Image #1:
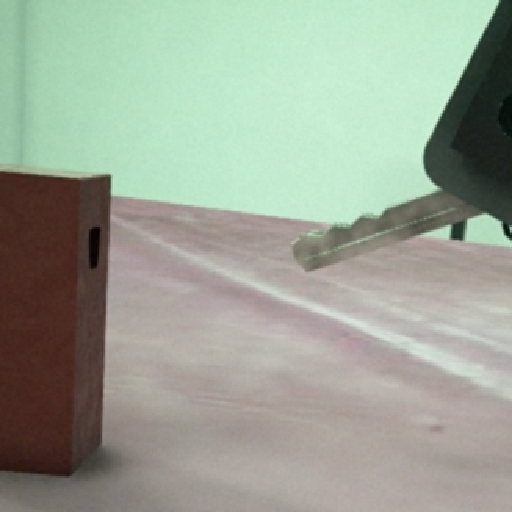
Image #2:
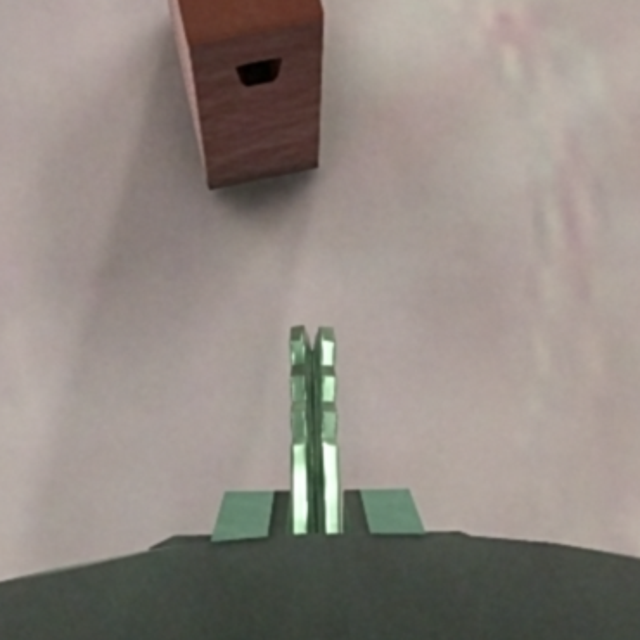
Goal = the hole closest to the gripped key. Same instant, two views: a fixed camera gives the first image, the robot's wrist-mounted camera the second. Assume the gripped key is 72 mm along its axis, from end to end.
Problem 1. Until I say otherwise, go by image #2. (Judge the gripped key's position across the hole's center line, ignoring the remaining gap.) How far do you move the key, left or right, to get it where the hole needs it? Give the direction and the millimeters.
1.0 mm right
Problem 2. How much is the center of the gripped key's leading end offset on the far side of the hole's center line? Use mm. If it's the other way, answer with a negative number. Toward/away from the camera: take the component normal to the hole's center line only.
-2.1
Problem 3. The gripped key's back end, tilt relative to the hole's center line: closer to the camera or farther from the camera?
Closer
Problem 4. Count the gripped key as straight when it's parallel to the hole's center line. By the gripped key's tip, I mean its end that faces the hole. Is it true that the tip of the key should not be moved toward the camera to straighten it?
No
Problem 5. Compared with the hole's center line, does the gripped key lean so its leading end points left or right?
Right
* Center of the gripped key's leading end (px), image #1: (297, 257)
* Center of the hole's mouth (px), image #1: (94, 247)
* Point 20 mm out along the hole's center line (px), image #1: (211, 259)
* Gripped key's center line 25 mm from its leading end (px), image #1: (434, 210)
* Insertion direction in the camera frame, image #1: [-1.00, -0.10, -0.02]
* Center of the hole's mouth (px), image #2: (259, 73)
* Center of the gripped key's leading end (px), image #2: (311, 336)
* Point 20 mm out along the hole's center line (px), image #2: (294, 221)
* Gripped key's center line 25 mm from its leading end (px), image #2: (315, 516)
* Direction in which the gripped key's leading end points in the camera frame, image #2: [-0.03, -0.72, 0.69]
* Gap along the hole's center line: 34.9 mm
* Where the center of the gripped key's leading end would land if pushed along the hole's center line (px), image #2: (249, 68)
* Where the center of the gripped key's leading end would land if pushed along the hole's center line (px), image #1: (92, 237)
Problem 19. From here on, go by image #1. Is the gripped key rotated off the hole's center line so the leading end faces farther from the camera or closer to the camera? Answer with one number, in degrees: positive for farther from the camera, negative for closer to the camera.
16
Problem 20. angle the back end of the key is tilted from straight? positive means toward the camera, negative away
+16°
